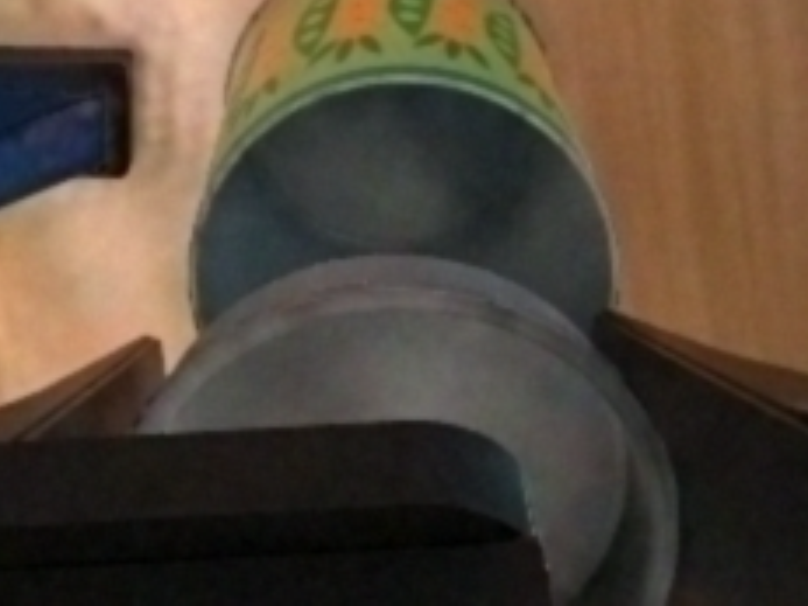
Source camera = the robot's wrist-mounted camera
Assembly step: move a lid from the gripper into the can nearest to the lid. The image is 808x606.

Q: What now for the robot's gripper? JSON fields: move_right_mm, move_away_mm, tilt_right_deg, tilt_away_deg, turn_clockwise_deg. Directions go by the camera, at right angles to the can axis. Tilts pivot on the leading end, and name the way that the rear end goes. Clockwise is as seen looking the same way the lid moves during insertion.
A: {"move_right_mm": 3.5, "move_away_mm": -7.1, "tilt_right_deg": -1, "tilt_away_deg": -3, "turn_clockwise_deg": 0}
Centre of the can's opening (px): (403, 279)
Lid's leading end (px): (388, 467)
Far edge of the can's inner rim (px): (414, 464)
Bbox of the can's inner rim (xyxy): [199, 85, 608, 461]
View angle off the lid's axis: 46°
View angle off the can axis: 36°
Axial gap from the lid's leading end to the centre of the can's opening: 25.0 mm
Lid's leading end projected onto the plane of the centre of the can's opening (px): (382, 324)
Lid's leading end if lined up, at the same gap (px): (414, 414)
